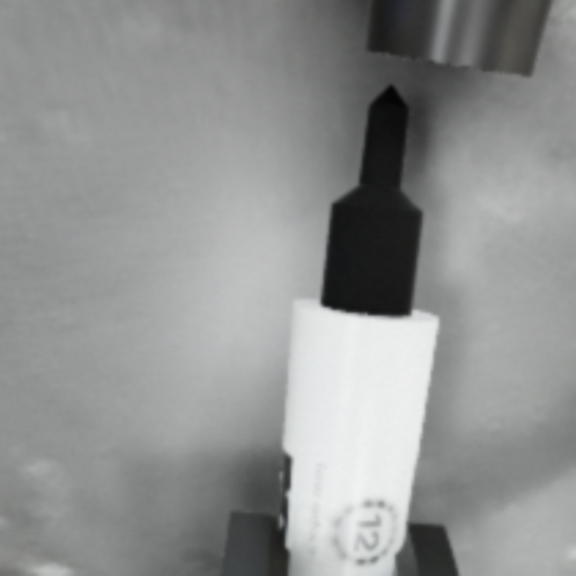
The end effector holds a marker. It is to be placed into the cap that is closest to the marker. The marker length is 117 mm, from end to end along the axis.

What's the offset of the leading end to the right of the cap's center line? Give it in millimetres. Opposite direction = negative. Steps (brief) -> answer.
Leading end at (391, 83), cap at (448, 64)
Gap along the axis ≈ 2.2 mm
Pushed straight in, it lands at (395, 56)
Its miss has a component of 53.4 px to the left
Scale that way ≈ 10.55 px/mm
Offset = 53.4 / 10.55 = 5.1 mm
Final answer: -5.1

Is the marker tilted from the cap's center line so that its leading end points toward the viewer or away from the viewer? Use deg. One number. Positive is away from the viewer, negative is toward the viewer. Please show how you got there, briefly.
If it were straight, the marker would be seen about 91° from end-on
It's seen about 81° from end-on
Its tail end leans 91 - 81 = 10° toward the viewer, so its leading end points away from the viewer
Final answer: 10

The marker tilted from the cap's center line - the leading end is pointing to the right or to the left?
Left

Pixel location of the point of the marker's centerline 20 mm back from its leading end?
(367, 300)

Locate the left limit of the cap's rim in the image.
(392, 55)

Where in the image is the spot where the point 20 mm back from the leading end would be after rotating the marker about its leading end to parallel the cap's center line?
(361, 293)

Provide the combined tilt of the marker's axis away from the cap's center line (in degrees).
10
